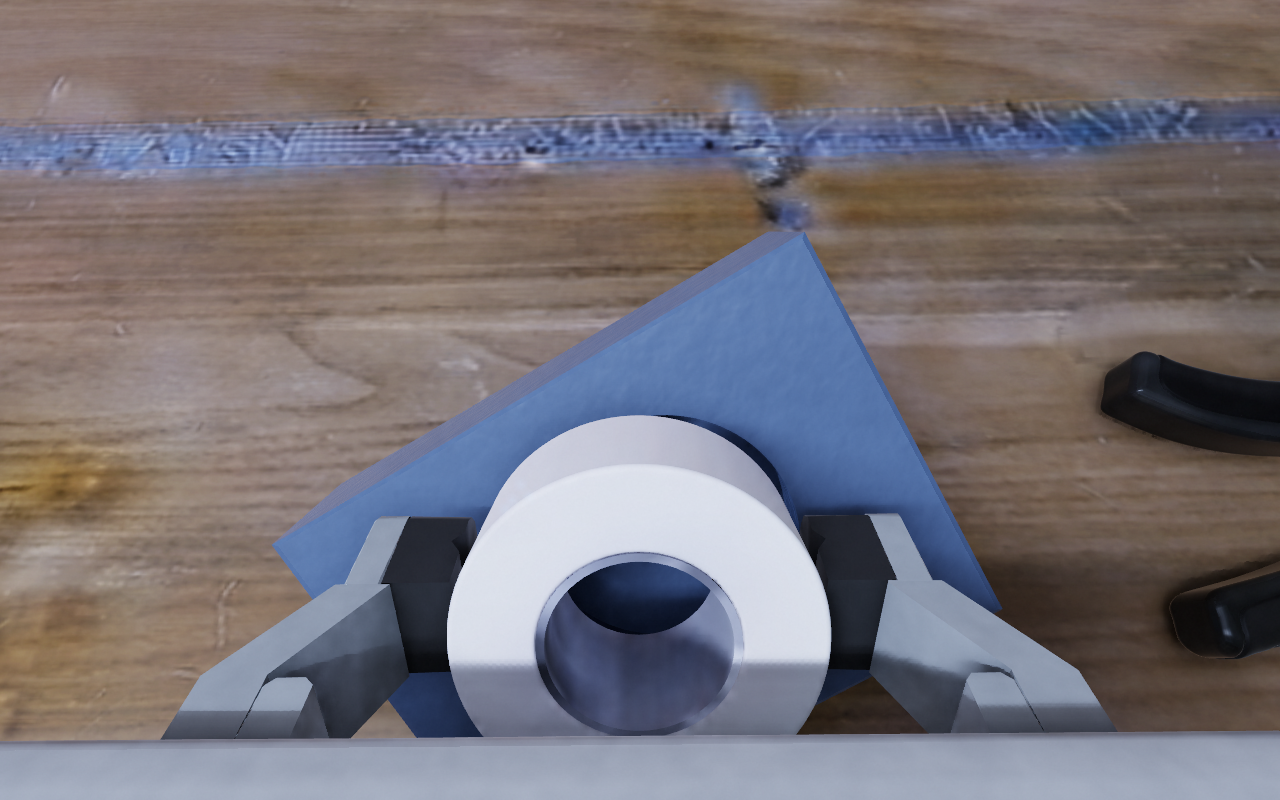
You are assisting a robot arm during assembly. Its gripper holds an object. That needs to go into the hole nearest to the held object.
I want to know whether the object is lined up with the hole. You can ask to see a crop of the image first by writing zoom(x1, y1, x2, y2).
zoom(270, 190, 880, 800)
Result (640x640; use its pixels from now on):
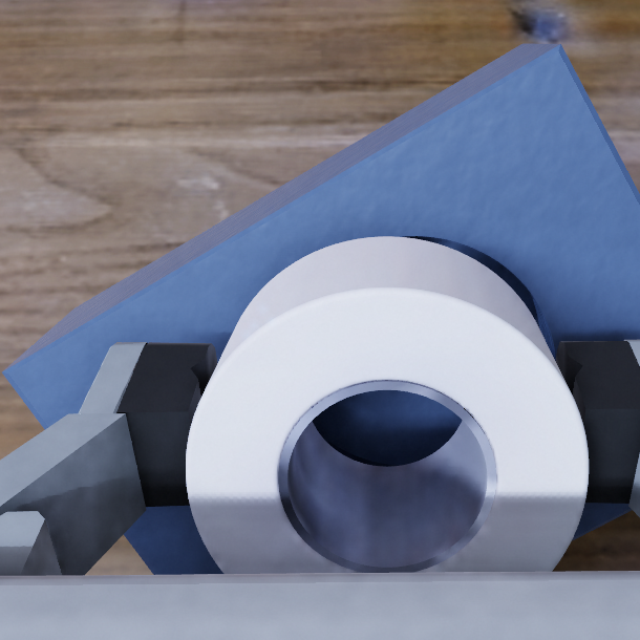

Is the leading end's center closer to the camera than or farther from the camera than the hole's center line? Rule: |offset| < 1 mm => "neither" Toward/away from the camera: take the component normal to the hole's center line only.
Closer

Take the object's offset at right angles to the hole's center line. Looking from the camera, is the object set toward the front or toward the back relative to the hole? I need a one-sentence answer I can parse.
It is set toward the front.

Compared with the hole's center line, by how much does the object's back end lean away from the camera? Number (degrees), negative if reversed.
+1.6

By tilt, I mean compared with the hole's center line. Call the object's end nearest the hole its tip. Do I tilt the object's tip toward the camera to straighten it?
No.

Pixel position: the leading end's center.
(387, 393)

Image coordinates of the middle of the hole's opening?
(412, 376)

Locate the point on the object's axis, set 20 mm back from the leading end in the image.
(387, 461)

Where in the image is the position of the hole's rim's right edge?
(556, 366)

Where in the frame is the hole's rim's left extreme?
(268, 386)

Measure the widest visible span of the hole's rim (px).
289 px

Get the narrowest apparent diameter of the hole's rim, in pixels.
267 px

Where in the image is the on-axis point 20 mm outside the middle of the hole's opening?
(417, 426)

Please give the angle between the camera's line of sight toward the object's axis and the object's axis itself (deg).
26.7°

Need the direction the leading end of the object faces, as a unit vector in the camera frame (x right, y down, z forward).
[0.00, -0.25, 0.97]

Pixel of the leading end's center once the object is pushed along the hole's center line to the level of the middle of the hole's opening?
(385, 348)

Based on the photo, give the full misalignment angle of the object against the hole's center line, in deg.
1.8°
